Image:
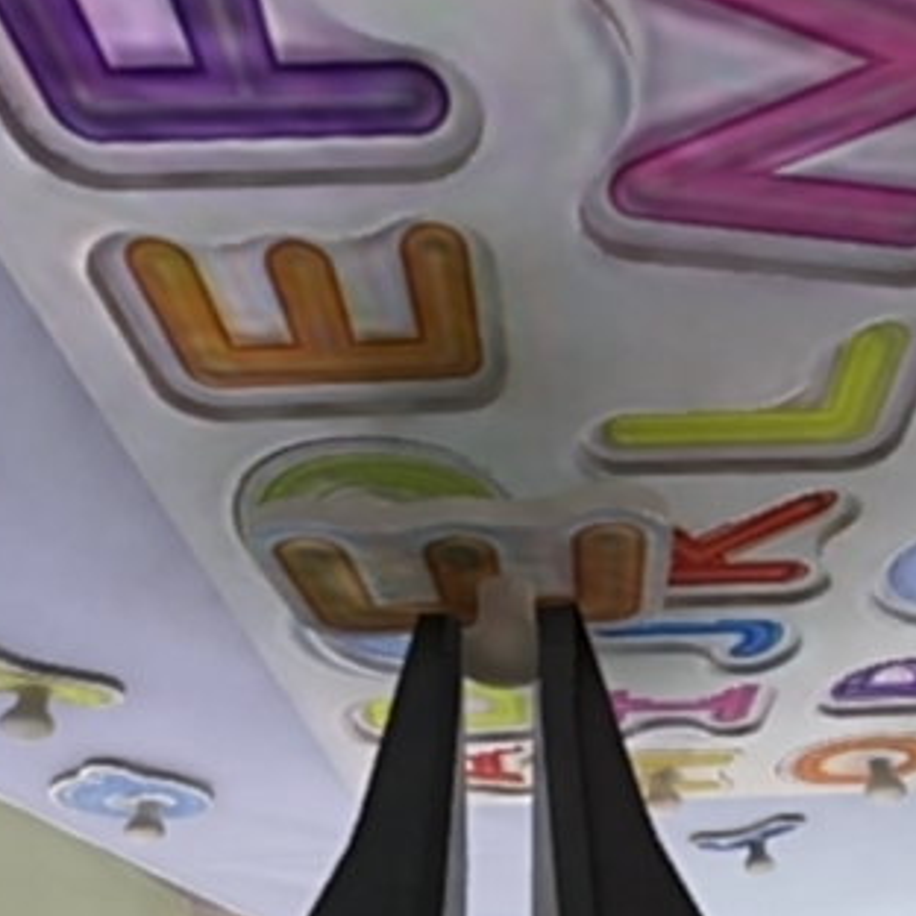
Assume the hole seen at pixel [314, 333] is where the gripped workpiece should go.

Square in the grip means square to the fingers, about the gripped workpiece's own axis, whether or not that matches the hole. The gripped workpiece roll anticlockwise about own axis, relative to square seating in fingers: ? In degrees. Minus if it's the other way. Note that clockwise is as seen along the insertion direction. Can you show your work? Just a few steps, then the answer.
Across its leading end, its midline runs from [275, 566] to [666, 550]
Square in the fingers, that would run from [269, 555] to [663, 561]
So it's rolled about 7° anticlockwise
Answer: +7

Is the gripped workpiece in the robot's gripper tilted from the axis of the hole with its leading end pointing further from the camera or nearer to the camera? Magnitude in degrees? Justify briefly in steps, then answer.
If it were straight, the gripped workpiece would be seen about 59° from end-on
It's seen about 63° from end-on
Its back end leans 63 - 59 = 4° further from the camera, so its leading end points nearer to the camera
Answer: Nearer, 4°

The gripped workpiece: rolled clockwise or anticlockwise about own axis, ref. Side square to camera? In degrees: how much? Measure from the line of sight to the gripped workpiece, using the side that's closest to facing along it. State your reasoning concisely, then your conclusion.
Across its leading end, its midline runs from [275, 566] to [666, 550]
Square to the camera, that would run from [268, 553] to [663, 563]
So it's rolled about 8° anticlockwise
Answer: Anticlockwise, 8°

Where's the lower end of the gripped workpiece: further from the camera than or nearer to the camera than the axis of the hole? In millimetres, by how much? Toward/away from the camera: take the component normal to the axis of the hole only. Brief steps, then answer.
Leading end at [470, 558], hole at [314, 333]
Gap along the axis ≈ 27.2 mm
Pushed straight in, it lands at [474, 378]
Its miss has a component of 24.9 px further from the camera
Scale that way ≈ 5.59 px/mm
Offset = 24.9 / 5.59 = 4.5 mm
Answer: Further, 4.5 mm

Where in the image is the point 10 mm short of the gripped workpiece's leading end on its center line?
[468, 639]

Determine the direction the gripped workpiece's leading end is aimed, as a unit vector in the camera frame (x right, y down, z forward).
[-0.03, -0.90, 0.44]

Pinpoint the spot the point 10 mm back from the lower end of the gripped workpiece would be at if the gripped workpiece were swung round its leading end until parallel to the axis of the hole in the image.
[468, 636]
